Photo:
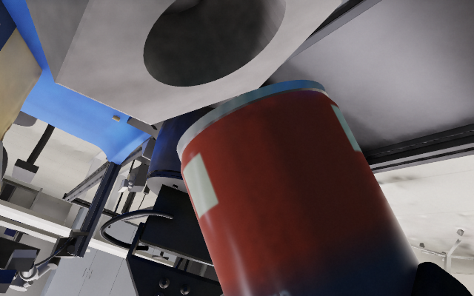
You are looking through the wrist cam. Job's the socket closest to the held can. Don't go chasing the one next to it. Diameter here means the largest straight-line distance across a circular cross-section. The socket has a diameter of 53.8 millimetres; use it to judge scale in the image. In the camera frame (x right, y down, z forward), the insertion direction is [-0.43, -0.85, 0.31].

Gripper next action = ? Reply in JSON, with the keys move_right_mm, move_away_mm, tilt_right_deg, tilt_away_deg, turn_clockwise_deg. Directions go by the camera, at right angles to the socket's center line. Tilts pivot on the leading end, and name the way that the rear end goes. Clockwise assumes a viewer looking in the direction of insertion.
{"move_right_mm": 3.9, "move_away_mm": -0.3, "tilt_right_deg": 5, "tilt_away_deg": 0, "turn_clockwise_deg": 0}
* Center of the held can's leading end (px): (252,126)
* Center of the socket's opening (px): (217,38)
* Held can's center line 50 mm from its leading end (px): (318,280)
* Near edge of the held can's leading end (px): (234,97)
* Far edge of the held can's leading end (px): (263,145)
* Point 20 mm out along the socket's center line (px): (242,83)
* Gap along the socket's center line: 0.0346 m
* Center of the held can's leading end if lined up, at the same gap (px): (262,120)
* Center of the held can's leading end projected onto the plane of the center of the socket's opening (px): (208,44)
